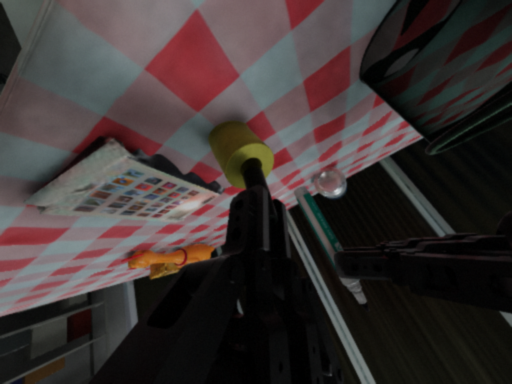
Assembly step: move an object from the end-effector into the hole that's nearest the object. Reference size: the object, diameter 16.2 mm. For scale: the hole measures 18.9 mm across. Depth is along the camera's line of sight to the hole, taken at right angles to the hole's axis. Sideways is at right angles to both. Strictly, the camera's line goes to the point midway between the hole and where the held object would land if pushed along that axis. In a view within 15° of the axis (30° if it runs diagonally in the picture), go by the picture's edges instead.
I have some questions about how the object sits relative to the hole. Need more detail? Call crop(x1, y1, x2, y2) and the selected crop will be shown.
crop(190, 130, 290, 230)
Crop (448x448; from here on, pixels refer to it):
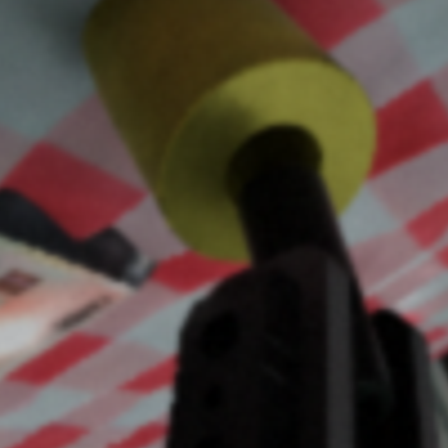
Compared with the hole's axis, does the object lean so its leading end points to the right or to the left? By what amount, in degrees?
right, 13°
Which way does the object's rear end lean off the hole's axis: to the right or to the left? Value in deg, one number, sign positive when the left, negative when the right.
13
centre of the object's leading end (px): (282, 199)
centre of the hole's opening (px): (274, 171)
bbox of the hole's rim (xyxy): [224, 123, 321, 214]
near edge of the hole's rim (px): (249, 136)
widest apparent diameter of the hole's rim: 107 px
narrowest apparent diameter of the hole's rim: 80 px
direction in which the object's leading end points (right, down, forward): [-0.21, -0.72, 0.66]
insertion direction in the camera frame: [-0.43, -0.63, 0.65]
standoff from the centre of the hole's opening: 7 mm
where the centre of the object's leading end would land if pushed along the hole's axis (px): (265, 177)
